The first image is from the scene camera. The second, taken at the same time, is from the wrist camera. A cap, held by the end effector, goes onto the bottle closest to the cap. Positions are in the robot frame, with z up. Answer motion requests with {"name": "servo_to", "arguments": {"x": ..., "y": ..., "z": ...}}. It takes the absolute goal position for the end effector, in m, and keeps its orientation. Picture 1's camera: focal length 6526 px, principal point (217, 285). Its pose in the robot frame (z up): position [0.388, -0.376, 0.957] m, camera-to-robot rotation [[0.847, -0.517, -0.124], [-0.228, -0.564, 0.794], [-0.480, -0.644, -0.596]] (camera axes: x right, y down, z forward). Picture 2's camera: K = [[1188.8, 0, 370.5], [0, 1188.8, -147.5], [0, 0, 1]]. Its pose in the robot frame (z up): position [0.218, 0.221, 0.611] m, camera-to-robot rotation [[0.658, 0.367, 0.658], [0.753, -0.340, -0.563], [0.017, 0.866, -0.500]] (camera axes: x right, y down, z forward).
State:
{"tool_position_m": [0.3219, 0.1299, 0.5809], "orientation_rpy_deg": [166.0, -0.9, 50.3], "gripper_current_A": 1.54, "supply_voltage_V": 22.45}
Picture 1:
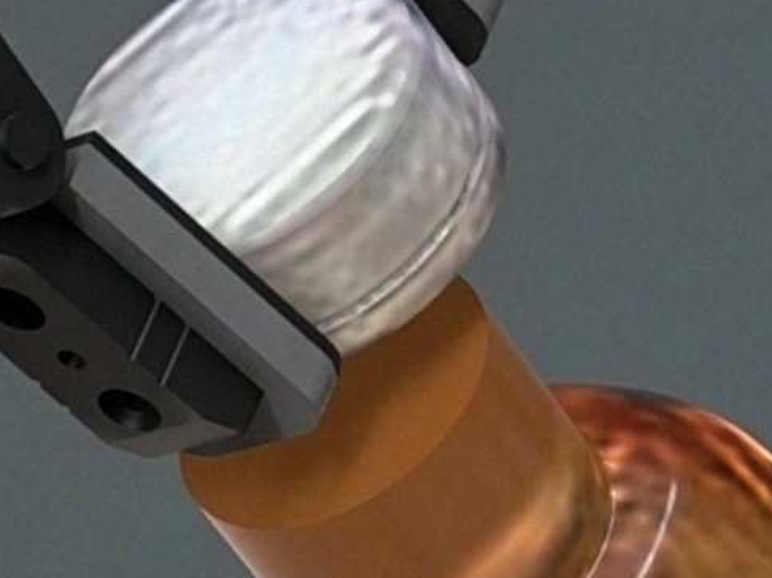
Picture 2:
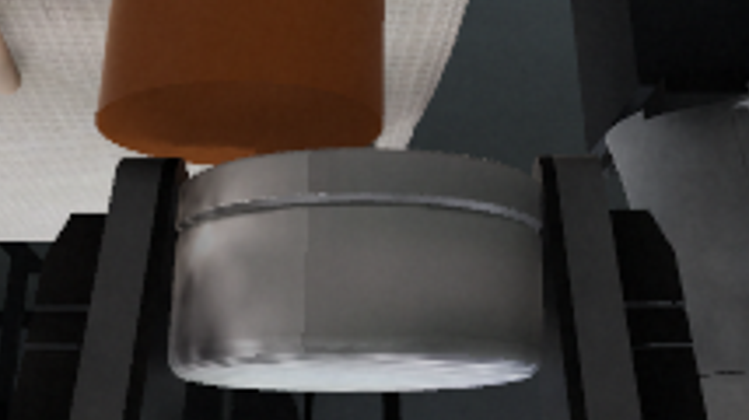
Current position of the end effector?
[0.3219, 0.1299, 0.5809]
